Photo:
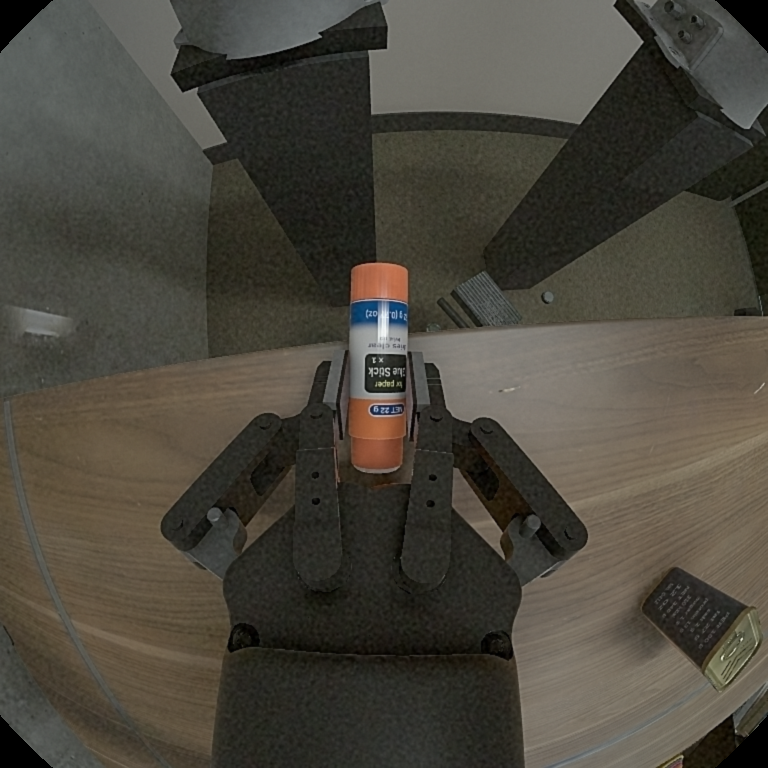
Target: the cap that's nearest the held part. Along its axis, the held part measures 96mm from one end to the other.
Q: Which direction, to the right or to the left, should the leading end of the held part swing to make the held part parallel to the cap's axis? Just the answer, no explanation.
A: Right

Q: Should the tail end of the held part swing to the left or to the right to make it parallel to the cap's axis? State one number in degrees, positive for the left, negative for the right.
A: 11

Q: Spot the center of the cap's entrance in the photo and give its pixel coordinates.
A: [382, 492]

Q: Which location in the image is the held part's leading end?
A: [376, 466]

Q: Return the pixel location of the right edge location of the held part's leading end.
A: [399, 466]

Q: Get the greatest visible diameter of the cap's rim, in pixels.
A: 50 px

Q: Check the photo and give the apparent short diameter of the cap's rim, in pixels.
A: 15 px

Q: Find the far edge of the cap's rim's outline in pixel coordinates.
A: [381, 485]

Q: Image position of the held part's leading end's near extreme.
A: [377, 473]

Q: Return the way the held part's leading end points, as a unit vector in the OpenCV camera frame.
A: [-0.01, 1.00, 0.05]

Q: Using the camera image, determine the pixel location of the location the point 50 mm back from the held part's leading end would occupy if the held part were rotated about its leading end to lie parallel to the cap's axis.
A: [357, 366]

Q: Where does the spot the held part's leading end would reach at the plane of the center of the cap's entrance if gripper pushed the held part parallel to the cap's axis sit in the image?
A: [382, 492]
